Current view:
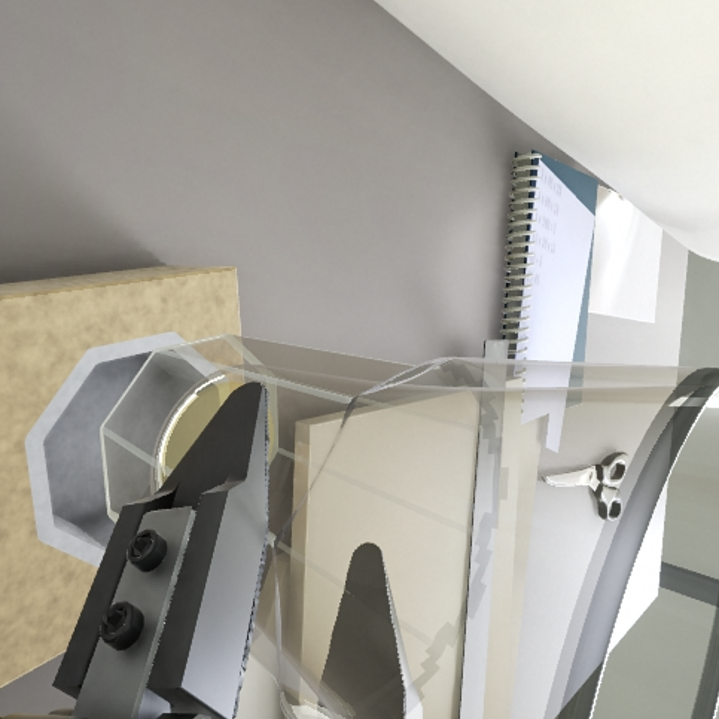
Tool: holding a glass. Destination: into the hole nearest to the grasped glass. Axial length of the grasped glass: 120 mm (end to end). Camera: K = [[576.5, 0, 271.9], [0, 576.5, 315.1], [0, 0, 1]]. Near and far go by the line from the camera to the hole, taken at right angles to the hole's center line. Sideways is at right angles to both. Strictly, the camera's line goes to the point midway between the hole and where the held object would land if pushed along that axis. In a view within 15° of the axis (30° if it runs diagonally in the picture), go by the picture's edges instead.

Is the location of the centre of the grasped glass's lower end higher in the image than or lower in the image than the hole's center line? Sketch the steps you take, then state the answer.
Leading end at (195, 438), hole at (144, 450)
Gap along the axis ≈ 24.5 mm
Pushed straight in, it lands at (151, 421)
Its miss has a component of 29.2 px toward the top of the picture
Scale that way ≈ 3.21 px/mm
Offset = 29.2 / 3.21 = 9.1 mm
So: higher
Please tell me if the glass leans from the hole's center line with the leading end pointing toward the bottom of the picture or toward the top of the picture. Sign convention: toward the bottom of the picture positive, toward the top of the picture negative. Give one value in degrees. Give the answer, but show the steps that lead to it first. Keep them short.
Leading end at (195, 438)
50 mm back along its center line: (319, 499)
If it were straight, that would be at (323, 486)
The difference has a component of 13.5 px toward the bottom of the picture
At about 4.48 px/mm, that's 13.5 / 4.48 = 3.0 mm
Its back end leans asin(3.0 / 50) = 3° that way, so its leading end points toward the top of the picture
So: -3
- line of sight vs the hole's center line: 35°
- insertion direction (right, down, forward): [-0.69, -0.07, 0.72]
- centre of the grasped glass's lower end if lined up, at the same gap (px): (189, 470)
